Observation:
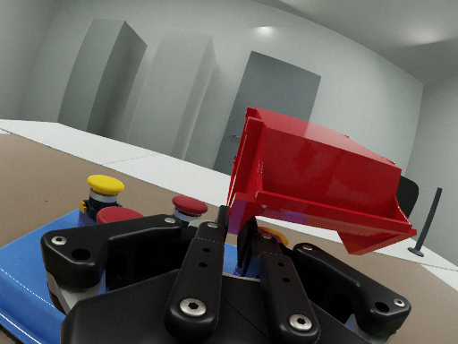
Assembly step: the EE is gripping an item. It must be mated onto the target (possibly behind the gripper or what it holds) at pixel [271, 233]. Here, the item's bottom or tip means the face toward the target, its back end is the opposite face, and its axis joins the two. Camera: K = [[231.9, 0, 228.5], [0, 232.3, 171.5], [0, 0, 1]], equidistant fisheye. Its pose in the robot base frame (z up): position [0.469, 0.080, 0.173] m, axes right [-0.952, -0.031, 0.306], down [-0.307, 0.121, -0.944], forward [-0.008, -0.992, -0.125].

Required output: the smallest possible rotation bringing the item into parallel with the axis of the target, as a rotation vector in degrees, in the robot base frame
[14, -4, 0]
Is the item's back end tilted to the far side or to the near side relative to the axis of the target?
near side
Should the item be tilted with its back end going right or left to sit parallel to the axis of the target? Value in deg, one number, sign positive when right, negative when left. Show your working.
Bottom at [284, 201]
50 mm back along its center line: [301, 153]
If it were straight, that would be at [301, 152]
The difference has a component of 0.3 px left
At about 1.07 px/mm, that's 0.3 / 1.07 = 0.3 mm
Its back end leans asin(0.3 / 50) = 0° that way
So: 0
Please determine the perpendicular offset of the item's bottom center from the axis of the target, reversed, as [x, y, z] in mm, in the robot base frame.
[1.6, 3.0, 0.0]
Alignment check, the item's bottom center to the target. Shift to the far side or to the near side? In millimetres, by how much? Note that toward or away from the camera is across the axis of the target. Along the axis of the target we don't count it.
Unclear from this view: probably between 10.0 mm to the near side and 4.0 mm to the far side. A closer look or another angle would help.
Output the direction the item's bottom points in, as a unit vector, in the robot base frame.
[-0.07, -0.23, -0.97]
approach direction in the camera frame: [-0.31, 0.94, 0.12]
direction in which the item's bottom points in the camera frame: [-0.22, 0.91, 0.35]
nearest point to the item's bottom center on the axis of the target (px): [283, 201]
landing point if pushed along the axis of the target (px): [272, 232]
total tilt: 14 deg
